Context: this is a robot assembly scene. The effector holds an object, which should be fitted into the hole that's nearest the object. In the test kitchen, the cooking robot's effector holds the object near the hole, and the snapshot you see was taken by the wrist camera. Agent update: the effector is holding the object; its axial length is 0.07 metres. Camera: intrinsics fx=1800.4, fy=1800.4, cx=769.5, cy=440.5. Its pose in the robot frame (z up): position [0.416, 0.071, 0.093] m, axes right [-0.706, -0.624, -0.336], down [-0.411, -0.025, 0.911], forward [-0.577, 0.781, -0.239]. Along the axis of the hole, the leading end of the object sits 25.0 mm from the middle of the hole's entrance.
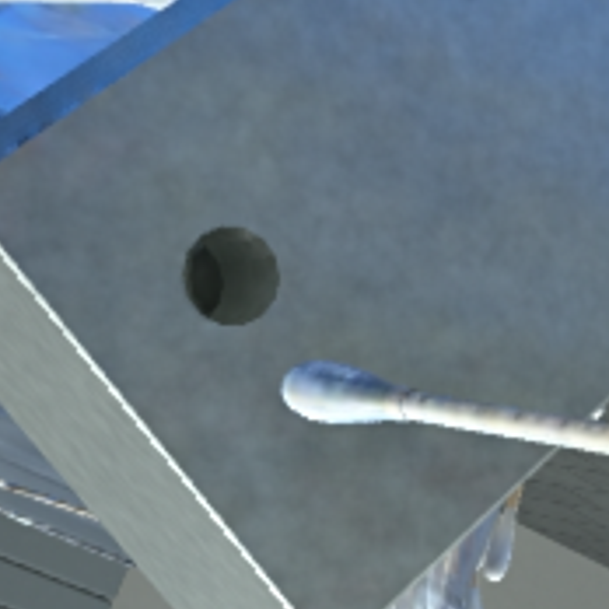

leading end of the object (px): (295, 385)
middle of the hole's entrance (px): (232, 275)
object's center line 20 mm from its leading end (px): (456, 413)
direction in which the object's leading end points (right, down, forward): [-0.74, -0.12, 0.66]
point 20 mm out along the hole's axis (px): (328, 264)
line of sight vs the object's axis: 34°
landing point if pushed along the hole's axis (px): (177, 385)

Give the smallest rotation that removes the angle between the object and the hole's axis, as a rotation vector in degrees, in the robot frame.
[1, 0, 11]

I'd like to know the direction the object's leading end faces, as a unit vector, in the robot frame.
[0.19, 0.98, -0.02]

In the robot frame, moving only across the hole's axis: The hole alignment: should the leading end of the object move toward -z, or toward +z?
-z

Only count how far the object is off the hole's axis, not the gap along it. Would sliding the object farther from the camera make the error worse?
No

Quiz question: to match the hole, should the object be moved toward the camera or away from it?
Away from it

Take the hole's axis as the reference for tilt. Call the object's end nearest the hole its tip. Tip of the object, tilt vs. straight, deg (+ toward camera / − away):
9°

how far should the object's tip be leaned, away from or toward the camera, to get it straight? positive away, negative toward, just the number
+9°

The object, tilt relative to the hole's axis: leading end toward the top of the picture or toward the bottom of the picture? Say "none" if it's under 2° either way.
up
